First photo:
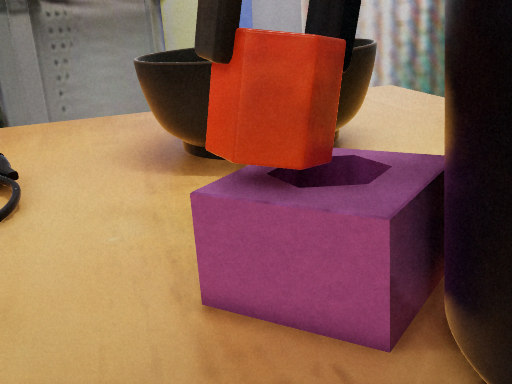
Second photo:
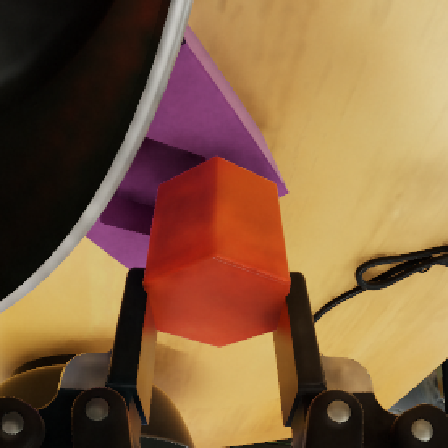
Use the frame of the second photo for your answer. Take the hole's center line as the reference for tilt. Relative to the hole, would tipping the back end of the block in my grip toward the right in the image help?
Yes
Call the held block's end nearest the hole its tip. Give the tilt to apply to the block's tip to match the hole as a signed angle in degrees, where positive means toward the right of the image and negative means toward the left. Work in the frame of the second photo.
-10°
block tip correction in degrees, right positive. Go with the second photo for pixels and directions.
-10
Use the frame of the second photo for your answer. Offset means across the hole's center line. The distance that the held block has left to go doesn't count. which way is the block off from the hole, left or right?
right
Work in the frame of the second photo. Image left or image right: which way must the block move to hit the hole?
Image left
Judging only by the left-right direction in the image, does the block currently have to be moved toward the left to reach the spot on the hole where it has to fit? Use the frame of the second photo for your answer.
Yes
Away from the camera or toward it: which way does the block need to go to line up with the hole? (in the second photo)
toward
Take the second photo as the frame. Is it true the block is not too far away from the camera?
No
